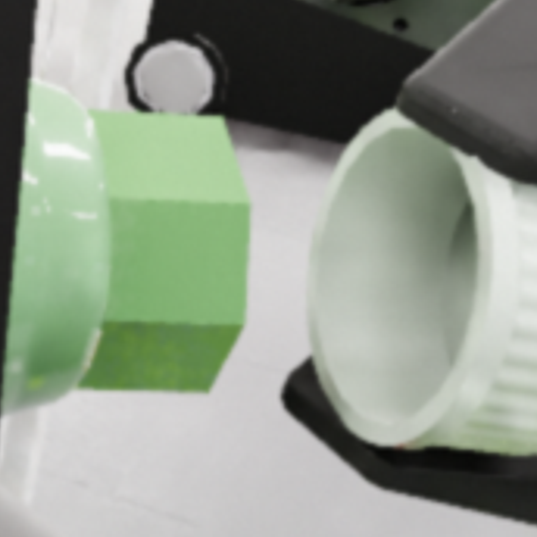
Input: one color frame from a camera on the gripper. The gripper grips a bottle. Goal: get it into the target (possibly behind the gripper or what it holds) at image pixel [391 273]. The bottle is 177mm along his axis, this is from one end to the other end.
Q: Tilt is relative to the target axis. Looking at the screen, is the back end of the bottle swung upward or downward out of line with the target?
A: downward

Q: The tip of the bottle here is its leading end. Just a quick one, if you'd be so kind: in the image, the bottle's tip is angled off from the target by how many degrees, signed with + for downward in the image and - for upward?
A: -5°

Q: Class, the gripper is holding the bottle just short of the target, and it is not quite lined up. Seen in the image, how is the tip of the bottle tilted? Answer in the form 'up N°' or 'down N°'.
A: up 5°

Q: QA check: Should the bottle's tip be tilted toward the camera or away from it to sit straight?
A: The tip should be tilted 2° away from the camera.
